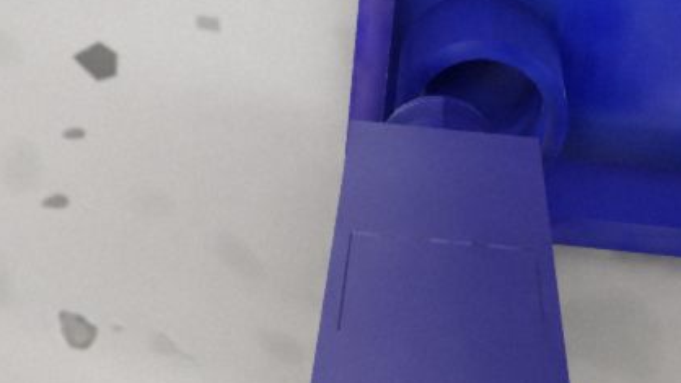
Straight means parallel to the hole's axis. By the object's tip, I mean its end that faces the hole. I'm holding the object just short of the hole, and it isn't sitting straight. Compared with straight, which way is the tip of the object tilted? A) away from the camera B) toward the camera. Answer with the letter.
A

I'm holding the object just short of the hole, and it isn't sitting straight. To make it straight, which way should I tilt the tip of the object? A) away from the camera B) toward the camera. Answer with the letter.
B

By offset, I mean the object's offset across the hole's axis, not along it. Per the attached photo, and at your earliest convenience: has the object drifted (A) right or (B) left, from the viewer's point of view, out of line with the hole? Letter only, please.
B

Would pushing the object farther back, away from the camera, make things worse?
No
